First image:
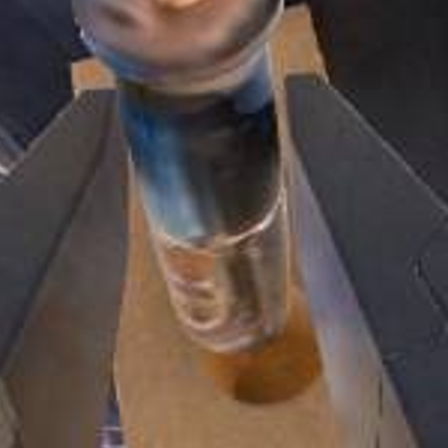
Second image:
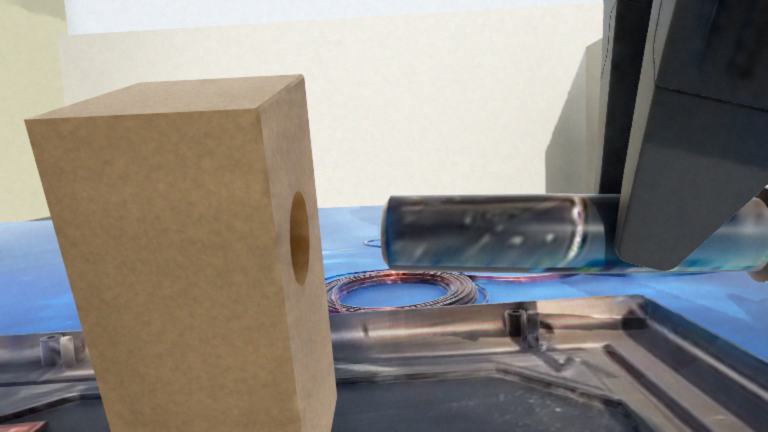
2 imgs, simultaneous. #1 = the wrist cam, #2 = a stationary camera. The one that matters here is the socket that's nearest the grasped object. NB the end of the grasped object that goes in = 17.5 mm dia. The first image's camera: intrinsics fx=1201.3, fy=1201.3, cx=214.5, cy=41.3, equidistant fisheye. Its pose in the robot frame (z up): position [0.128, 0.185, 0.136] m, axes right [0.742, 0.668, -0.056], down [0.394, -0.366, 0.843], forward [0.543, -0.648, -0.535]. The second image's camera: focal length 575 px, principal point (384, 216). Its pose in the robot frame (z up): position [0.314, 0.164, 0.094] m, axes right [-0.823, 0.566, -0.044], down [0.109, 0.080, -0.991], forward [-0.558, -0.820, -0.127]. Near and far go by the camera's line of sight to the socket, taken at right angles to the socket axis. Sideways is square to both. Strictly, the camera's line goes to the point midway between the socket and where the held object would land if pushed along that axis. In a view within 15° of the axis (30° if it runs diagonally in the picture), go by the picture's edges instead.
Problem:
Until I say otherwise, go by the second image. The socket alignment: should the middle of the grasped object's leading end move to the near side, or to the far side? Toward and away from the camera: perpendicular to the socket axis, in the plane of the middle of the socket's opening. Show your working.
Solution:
The second image: leading end at (385, 232), socket at (300, 238)
The first image: leading end at (234, 304), socket at (265, 342)
Let g be the gap along the axis, d the offset away from the second image's camera, and s the offset downward in the second image
s ≈ -0.6 mm
In the second image it looks 19.1 mm out along the axis: 0.98 g + 0.2 d = 19.1
In the first image it looks -1.8 mm across the axis (right is positive): -0.82 d + 0.57 s = -1.8
Solving: g = 19.1 mm, d = 1.8 mm
So: Near side
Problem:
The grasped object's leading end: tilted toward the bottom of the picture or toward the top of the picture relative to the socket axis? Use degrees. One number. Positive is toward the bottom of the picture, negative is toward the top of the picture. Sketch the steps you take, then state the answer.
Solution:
Leading end at (385, 232)
50 mm back along its center line: (615, 233)
If it were straight, that would be at (608, 224)
The difference has a component of 9.0 px toward the bottom of the picture
At about 4.58 px/mm, that's 9.0 / 4.58 = 2.0 mm
Its back end leans asin(2.0 / 50) = 2° that way, so its leading end points toward the top of the picture
So: -2
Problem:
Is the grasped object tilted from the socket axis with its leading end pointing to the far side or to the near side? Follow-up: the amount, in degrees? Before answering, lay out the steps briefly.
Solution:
If it were straight, the grasped object would be seen about 87° from end-on
It's seen about 81° from end-on
Its back end leans 87 - 81 = 6° to the near side, so its leading end points to the far side
So: 6° to the far side
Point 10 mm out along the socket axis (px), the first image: (255, 322)
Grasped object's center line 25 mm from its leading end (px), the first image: (221, 235)
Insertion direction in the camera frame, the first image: [0.18, 0.54, 0.82]
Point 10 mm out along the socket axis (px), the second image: (344, 236)
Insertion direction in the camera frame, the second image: [-1.00, 0.04, 0.06]
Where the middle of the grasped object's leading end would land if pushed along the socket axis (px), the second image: (302, 235)
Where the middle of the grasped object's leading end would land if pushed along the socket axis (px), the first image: (253, 343)
